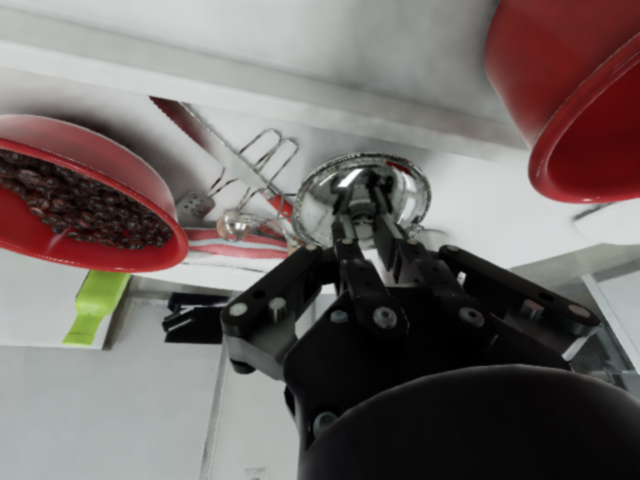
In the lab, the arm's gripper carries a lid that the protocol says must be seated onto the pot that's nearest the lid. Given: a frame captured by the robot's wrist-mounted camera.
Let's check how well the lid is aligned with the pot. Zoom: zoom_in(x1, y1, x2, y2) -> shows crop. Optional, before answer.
zoom_in(210, 20, 550, 360)
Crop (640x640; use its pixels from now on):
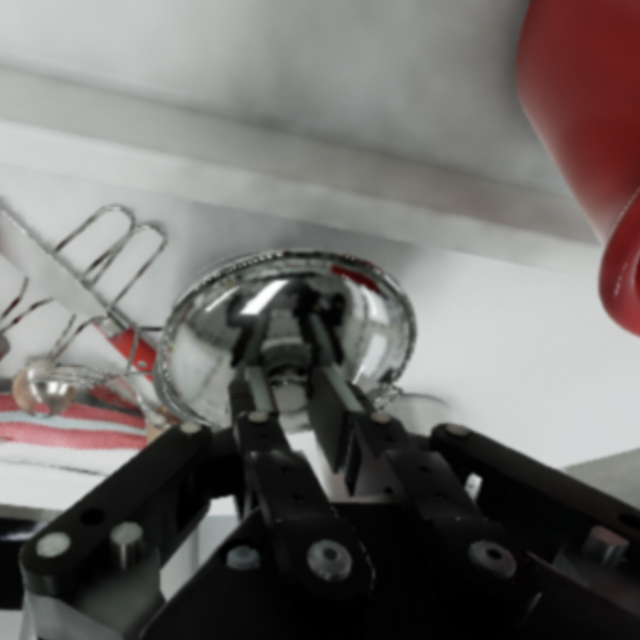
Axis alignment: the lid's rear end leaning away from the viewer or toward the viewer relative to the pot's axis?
Toward
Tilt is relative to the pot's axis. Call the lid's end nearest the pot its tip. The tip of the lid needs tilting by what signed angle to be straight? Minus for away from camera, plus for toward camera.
+7.2°
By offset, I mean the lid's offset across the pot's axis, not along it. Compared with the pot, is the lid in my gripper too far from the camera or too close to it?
It's too close to the camera.
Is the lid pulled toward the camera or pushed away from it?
pulled
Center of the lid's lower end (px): (283, 358)
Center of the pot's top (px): (265, 385)
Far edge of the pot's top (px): (272, 437)
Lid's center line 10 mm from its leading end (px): (286, 378)
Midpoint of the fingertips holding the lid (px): (285, 392)
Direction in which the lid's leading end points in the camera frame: [0.00, -0.79, 0.62]
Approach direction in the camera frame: [-0.01, -0.86, 0.51]
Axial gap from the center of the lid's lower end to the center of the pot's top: 8 mm
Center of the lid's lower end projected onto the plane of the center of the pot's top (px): (281, 341)
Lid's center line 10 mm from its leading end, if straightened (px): (285, 380)
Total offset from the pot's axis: 30 mm
